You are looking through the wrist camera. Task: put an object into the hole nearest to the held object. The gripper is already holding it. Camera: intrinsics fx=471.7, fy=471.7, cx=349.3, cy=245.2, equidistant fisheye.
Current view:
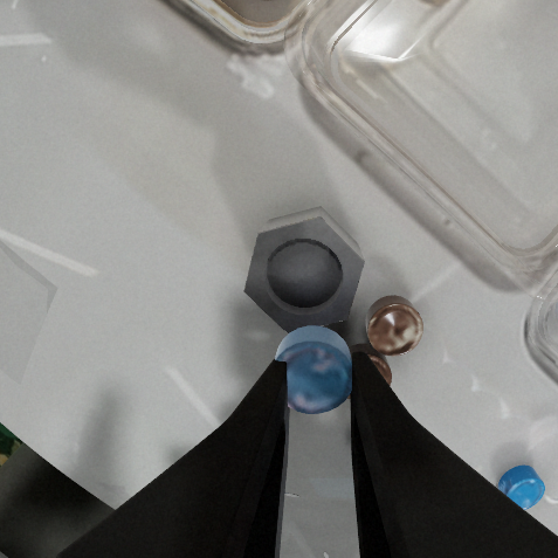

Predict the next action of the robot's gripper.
Move the object 4.9 mm left and 15.6 mm towards the camera. Then guide it straight in.
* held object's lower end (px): (313, 359)
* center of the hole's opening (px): (303, 277)
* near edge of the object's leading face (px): (317, 324)
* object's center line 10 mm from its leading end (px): (312, 376)
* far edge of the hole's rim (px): (299, 315)
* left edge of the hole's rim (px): (263, 273)
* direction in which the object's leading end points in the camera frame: [-0.05, -0.19, 0.98]
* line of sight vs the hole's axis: 14.8 deg

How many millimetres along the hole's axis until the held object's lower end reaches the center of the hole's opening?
Unclear from nearly end-on: probably 10 to 25 mm. A look from the side would help.
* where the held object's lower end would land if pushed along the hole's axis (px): (315, 329)
